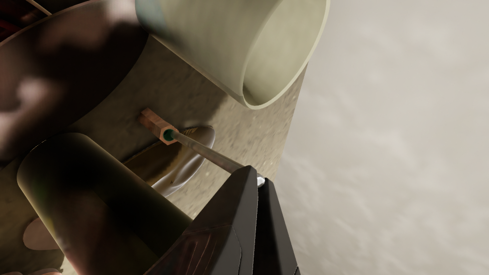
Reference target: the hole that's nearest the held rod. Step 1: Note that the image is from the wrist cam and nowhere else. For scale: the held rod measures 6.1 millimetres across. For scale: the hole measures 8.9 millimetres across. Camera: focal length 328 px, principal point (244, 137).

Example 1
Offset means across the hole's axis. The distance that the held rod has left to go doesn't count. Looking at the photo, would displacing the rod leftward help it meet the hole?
Yes

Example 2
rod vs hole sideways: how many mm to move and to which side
3.7 mm, left

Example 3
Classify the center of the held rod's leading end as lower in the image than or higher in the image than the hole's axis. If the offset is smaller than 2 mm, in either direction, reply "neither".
neither

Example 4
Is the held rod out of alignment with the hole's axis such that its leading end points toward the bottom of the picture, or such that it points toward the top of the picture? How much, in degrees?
down, 1°

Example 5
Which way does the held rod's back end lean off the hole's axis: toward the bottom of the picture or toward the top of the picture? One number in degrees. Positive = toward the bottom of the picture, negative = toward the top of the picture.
-1
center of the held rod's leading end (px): (174, 134)
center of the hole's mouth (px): (169, 135)
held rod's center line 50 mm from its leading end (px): (193, 145)
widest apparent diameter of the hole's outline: 12 px
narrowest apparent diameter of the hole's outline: 11 px
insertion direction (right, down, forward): [-0.43, -0.17, 0.89]

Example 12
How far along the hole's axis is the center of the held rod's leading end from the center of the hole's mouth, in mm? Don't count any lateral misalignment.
Can't tell exactly from this far: roughly 0 to 17 mm. A closer look would help.
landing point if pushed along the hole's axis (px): (174, 134)
